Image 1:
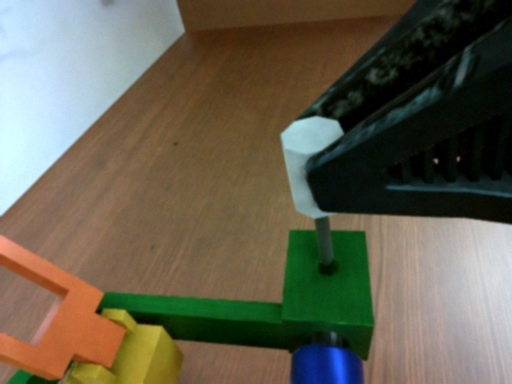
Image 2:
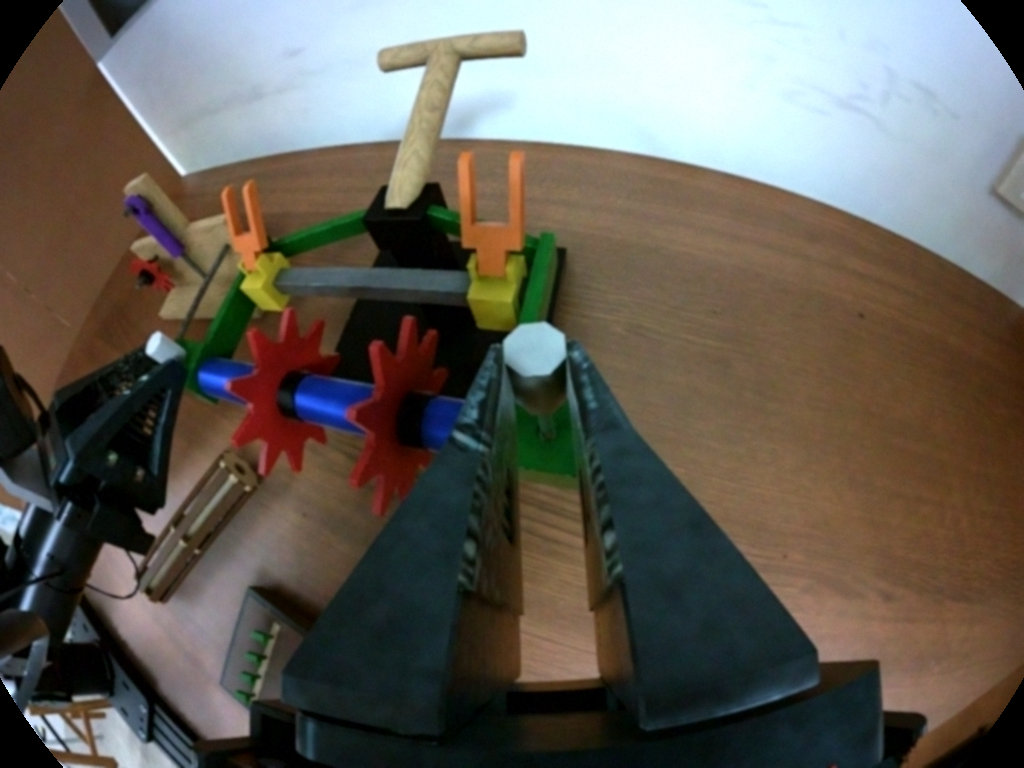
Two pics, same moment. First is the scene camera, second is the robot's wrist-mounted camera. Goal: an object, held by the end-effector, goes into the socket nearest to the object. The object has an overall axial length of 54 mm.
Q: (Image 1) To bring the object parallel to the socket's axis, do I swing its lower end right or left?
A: Left
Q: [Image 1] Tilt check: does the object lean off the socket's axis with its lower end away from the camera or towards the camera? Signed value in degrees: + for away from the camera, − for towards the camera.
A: 0.5
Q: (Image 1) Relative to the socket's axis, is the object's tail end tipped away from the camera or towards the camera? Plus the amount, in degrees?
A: Towards, 0.5°
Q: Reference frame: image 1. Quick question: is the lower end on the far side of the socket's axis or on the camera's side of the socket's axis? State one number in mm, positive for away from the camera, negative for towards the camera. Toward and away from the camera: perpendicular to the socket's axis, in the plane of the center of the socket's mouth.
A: 0.1
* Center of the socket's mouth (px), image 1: (326, 265)
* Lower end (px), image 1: (327, 263)
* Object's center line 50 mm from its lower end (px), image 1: (313, 147)
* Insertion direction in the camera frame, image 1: [0.16, 0.71, 0.68]
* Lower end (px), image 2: (547, 431)
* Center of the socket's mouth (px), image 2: (547, 432)
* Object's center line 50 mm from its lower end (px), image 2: (535, 357)
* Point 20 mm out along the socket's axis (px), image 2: (544, 412)
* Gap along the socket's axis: 1.2 mm
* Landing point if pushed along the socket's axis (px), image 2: (547, 432)
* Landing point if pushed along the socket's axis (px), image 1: (327, 265)
